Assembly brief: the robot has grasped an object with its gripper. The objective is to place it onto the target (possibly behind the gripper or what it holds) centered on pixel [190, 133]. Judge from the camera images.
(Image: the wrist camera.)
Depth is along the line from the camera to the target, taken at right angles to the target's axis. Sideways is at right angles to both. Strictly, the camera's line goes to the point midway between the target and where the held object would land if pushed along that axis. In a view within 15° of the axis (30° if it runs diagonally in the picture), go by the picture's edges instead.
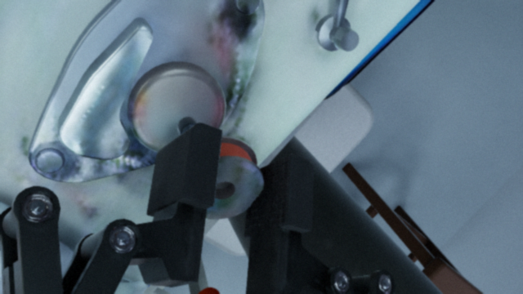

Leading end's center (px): (217, 167)
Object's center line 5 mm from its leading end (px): (220, 180)
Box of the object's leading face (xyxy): [176, 135, 256, 196]
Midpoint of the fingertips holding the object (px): (237, 159)
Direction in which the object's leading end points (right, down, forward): [-0.22, -0.63, 0.75]
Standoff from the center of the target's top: 5.2 mm
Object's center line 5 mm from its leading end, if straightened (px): (222, 176)
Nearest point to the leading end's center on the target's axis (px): (195, 141)
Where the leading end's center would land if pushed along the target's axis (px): (211, 158)

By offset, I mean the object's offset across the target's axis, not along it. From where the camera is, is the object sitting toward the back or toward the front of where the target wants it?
back

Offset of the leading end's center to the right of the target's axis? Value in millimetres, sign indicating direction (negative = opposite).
1.6

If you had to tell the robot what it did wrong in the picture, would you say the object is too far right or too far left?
I'd say it's too far right.

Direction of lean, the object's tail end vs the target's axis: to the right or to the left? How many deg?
Left, 11°

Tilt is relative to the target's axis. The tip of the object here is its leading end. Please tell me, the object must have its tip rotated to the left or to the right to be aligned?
To the left.

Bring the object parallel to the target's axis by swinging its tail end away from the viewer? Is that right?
No

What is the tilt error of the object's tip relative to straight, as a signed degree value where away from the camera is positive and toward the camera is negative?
-8°
